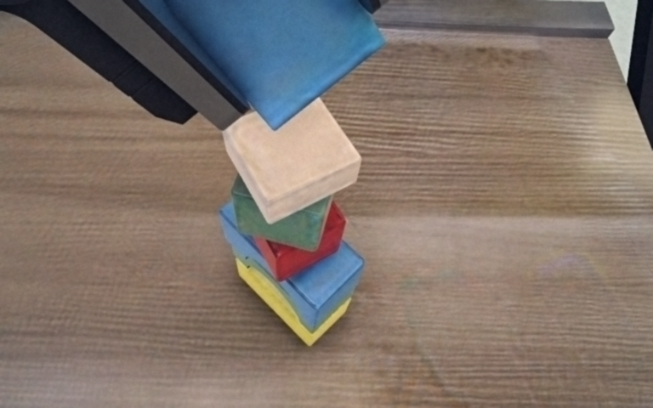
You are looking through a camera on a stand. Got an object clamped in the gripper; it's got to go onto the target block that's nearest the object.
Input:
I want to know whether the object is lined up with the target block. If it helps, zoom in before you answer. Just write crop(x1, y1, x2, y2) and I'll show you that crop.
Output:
crop(190, 0, 510, 320)
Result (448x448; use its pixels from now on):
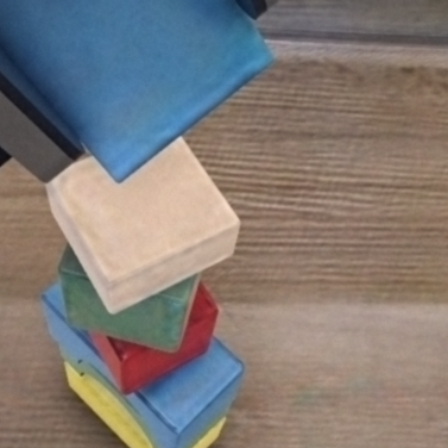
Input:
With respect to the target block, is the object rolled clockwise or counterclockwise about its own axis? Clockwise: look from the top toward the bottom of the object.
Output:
Counterclockwise
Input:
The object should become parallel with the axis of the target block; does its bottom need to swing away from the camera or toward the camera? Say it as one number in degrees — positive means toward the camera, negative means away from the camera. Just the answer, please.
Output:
+18
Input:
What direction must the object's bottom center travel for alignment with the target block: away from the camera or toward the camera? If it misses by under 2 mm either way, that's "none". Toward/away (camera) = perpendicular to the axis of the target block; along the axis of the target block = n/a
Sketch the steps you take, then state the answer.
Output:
Bottom at (145, 59), target block at (142, 196)
Gap along the axis ≈ 36.2 mm
Pushed straight on, it lands at (142, 195)
Its miss has a component of 1.1 px away from the camera
Scale that way ≈ 4.11 px/mm
Offset = 1.1 / 4.11 = 0.3 mm
Final answer: none
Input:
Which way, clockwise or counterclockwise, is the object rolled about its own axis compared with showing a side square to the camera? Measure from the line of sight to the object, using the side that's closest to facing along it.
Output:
Counterclockwise
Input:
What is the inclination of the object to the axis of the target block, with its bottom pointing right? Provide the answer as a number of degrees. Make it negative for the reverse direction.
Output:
+20
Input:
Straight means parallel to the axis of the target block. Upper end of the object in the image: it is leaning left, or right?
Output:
left
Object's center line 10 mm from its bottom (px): (121, 24)
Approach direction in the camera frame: [-0.08, 0.46, 0.89]
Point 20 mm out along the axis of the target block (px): (143, 130)
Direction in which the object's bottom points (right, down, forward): [0.26, 0.16, 0.95]
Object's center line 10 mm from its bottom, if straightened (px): (146, 5)
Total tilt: 26°
